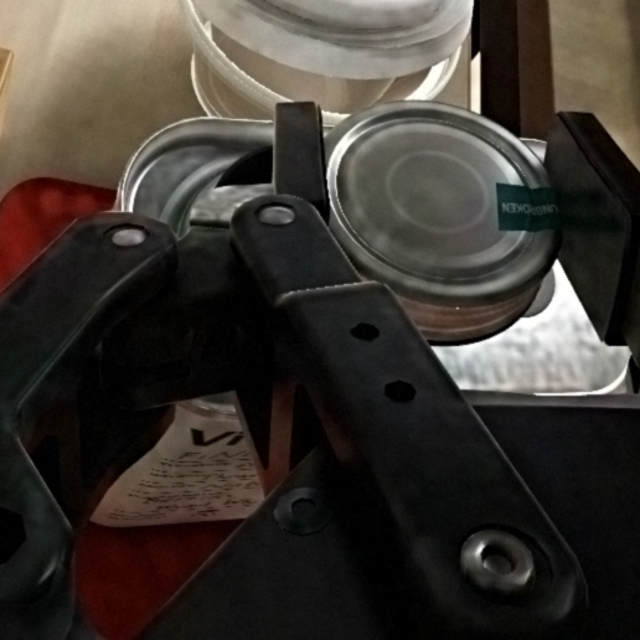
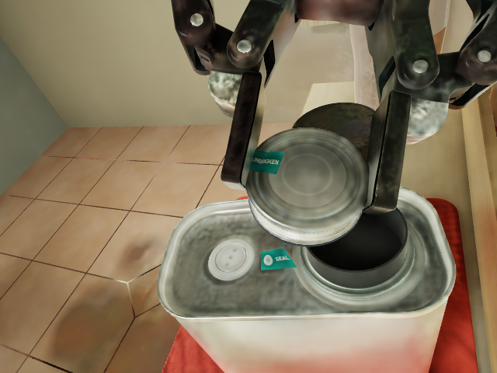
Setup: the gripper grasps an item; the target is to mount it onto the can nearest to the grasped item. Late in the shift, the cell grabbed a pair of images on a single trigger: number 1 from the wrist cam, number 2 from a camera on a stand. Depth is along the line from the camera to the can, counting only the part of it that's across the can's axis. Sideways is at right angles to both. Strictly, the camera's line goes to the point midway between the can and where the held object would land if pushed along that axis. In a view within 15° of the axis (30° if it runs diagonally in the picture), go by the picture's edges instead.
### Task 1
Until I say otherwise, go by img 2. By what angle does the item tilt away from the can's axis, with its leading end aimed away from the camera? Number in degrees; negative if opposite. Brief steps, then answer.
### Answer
If it were straight, the item would be seen about 44° from end-on
It's seen about 31° from end-on
Its tail end leans 44 - 31 = 13° towards the camera, so its leading end points away from the camera
=> 13
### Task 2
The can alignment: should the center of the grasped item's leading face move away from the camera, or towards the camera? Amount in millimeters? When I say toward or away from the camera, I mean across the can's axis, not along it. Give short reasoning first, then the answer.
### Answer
Img 2: leading end at (305, 193), can at (352, 228)
Img 1: leading end at (422, 236), can at (305, 233)
Let g be the gap along the axis, d the offset away from img 2's camera, and s the offset to the right in img 2
s ≈ -15.3 mm
In img 2 it looks 14.0 mm out along the axis: 0.61 g + 0.79 d + 0.07 s = 14.0
In img 1 it looks 12.8 mm out along the axis: 0.53 g - 0.59 d - 0.61 s = 12.8
Solving: g = 14.9 mm, d = 7.5 mm
=> towards, 7.5 mm
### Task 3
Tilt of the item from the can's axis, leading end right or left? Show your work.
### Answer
Leading end at (305, 193)
10 mm back along its center line: (306, 178)
If it were straight, that would be at (300, 174)
The difference has a component of 5.0 px right
At about 2.86 px/mm, that's 5.0 / 2.86 = 1.7 mm
Its tail end leans asin(1.7 / 10) = 10° that way, so its leading end points left
=> left
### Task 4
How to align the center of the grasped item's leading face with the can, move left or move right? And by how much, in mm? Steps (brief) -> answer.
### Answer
Leading end at (305, 193), can at (352, 228)
Gap along the axis ≈ 14.9 mm
Pushed straight on, it lands at (310, 218)
Its miss has a component of 40.1 px left
Scale that way ≈ 2.62 px/mm
Offset = 40.1 / 2.62 = 15.3 mm
=> right, 15.3 mm
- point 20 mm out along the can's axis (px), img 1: (345, 185)
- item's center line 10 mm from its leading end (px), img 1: (433, 200)
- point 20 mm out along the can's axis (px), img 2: (349, 192)
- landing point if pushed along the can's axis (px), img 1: (388, 268)
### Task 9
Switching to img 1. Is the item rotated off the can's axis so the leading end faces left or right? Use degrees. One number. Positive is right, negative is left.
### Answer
16
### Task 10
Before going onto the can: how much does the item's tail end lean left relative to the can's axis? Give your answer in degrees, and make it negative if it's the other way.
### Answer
16
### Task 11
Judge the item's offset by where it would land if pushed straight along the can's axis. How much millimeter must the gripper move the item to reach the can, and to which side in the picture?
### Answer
15.6 mm to the left
